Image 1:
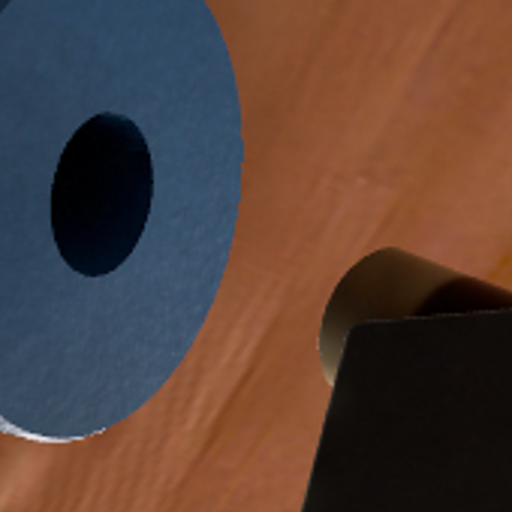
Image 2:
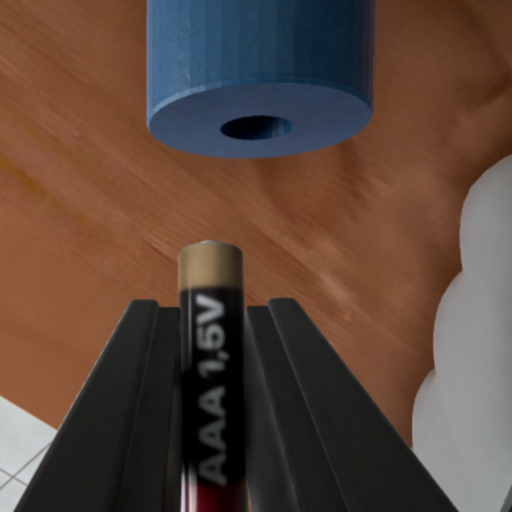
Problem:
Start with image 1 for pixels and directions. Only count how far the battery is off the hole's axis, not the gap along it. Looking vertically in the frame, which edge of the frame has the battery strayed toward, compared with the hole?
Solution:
The bottom edge
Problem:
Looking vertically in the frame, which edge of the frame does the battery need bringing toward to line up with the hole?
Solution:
The top edge
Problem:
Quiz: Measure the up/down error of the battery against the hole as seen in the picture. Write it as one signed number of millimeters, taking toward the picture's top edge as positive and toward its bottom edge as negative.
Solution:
-4.9 mm
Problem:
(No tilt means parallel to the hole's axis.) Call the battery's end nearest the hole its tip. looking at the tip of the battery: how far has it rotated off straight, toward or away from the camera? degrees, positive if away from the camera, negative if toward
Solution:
+9°
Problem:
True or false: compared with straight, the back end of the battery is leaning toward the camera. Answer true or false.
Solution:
true
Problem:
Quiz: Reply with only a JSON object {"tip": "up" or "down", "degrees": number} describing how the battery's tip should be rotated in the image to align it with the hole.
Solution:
{"tip": "down", "degrees": 9}
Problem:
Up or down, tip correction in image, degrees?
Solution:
Down 9°
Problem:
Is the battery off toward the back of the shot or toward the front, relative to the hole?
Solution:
Toward the back
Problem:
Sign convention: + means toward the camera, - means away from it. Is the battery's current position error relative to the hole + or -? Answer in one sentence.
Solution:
The error is -.
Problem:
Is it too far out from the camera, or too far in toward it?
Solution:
Too far out from the camera, 5.1 mm.
